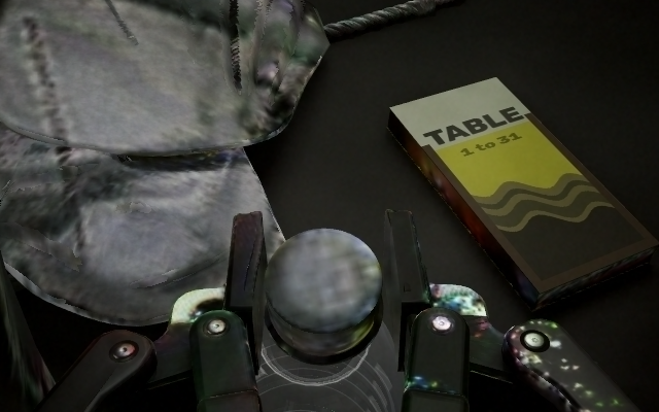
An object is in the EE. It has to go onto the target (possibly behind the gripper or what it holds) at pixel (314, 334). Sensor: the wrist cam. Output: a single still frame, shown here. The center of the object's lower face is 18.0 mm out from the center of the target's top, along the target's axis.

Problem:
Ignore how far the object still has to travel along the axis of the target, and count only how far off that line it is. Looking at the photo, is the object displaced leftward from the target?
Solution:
No
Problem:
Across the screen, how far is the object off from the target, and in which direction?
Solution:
1.9 mm to the right
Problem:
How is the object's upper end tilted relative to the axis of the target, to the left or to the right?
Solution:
left
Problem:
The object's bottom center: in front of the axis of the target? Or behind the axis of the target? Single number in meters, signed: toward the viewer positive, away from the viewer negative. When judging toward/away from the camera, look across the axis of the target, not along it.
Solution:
0.0034
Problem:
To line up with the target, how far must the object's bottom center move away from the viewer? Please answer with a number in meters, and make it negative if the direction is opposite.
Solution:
0.0034
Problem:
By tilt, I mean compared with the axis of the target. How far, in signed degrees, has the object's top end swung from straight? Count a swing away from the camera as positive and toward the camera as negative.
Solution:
-9.6°
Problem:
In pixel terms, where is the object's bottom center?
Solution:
(323, 309)
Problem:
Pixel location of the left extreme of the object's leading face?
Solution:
(263, 305)
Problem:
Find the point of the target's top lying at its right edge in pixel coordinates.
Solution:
(378, 339)
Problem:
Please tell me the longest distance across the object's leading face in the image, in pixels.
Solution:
119
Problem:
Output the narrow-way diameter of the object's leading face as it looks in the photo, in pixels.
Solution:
109
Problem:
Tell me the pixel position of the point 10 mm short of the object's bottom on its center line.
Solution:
(323, 292)
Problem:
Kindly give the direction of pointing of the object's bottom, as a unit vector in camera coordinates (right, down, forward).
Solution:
[0.00, 0.54, 0.84]
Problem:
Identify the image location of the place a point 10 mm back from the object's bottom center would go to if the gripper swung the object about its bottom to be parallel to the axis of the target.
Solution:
(325, 286)
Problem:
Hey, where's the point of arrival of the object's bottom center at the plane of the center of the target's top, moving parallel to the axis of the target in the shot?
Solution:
(320, 344)
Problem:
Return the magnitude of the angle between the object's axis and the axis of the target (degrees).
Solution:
9.9
